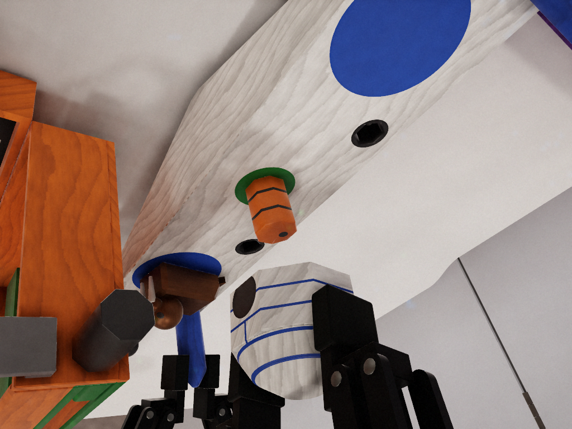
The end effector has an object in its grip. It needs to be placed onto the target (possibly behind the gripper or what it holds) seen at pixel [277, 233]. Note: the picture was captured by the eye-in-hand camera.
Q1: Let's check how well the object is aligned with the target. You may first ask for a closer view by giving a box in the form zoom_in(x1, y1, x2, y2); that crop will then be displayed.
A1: zoom_in(180, 129, 480, 429)
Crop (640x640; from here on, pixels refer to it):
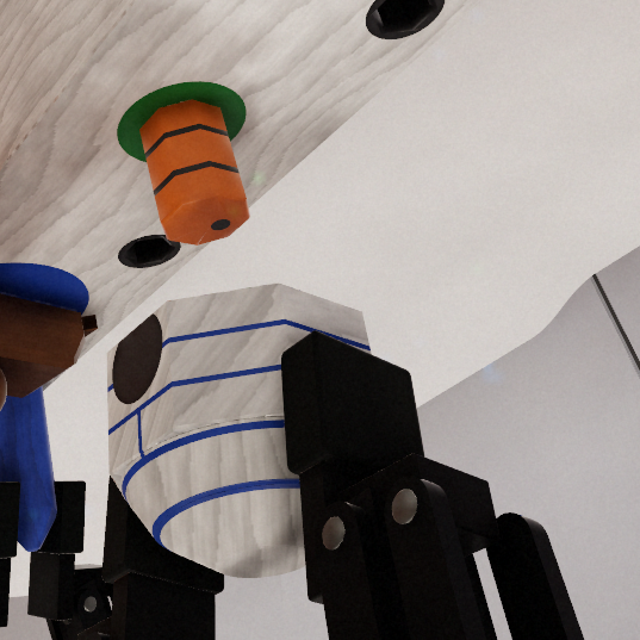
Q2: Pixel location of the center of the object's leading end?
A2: x=240, y=356
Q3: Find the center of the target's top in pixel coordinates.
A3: x=207, y=221
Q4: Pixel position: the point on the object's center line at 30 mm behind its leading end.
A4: x=264, y=556
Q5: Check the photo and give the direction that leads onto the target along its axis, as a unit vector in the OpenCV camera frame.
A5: [-0.22, -0.81, 0.54]
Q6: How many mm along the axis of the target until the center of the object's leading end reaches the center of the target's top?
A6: 25.9 mm
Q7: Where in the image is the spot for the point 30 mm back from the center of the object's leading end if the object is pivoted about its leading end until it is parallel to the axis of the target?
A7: x=291, y=557
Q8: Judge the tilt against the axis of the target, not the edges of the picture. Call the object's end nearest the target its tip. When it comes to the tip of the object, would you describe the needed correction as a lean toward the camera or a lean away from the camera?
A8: Toward
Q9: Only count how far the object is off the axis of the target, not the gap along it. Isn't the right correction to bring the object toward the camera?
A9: No
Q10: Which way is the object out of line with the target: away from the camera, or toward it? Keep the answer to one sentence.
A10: It is out of line toward the camera.
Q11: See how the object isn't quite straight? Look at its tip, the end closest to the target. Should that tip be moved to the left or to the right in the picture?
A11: Left
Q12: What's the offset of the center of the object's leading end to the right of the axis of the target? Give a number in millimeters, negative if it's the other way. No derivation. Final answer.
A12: -0.2
